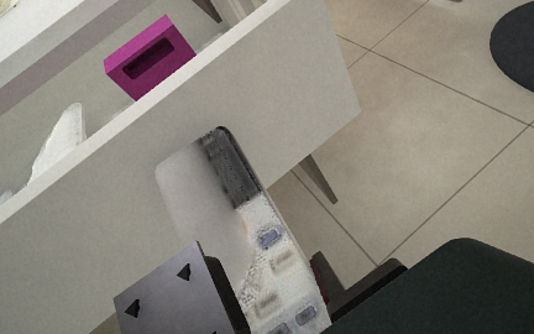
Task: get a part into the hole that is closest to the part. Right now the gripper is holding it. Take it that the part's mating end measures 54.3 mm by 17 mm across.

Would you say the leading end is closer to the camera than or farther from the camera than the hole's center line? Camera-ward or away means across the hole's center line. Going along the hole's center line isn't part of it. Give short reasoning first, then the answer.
Leading end at [191, 147], hole at [148, 58]
Gap along the axis ≈ 155.2 mm
Pushed straight in, it lands at [147, 50]
Its miss has a component of 8.5 px closer to the camera
Scale that way ≈ 0.89 px/mm
Offset = 8.5 / 0.89 = 9.6 mm
Final answer: closer

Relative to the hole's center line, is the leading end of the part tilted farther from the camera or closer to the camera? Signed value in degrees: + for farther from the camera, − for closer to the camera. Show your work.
Leading end at [191, 147]
50 mm back along its center line: [225, 219]
If it were straight, that would be at [219, 208]
The difference has a component of 16.2 px farther from the camera
At about 1.07 px/mm, that's 16.2 / 1.07 = 15.1 mm
Its back end leans asin(15.1 / 50) = 18° that way, so its leading end points closer to the camera
Final answer: -18
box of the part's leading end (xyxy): [154, 122, 226, 170]
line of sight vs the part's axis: 62 deg
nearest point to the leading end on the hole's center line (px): [193, 158]
